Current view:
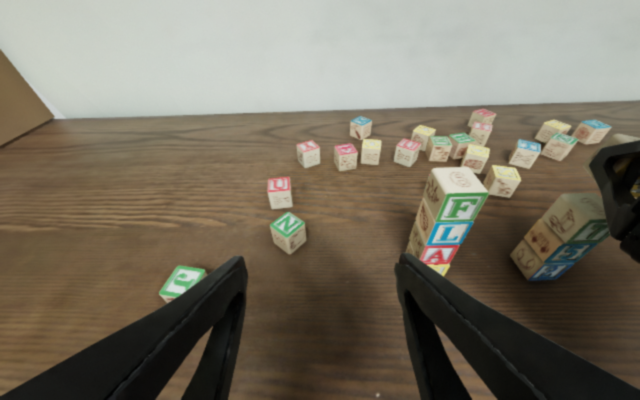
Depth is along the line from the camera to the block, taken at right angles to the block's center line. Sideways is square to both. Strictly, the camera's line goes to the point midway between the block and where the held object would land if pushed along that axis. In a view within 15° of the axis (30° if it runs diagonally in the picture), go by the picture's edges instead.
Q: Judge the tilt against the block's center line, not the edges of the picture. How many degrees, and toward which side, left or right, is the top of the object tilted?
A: 6 degrees, right
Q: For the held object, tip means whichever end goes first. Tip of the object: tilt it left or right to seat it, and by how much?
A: Right by 6°
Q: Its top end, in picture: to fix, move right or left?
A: left
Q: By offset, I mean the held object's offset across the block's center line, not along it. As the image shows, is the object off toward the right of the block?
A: No
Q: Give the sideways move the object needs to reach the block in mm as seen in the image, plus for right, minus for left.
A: +2.5 mm
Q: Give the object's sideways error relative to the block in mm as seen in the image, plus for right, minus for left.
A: -2.5 mm
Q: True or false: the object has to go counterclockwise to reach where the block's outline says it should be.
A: True.
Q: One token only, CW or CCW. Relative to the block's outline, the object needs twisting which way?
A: CCW
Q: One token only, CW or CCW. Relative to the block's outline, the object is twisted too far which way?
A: CW
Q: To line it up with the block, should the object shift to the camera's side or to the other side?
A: the camera's side
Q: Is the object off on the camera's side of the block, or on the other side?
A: the other side
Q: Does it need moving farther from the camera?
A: No.
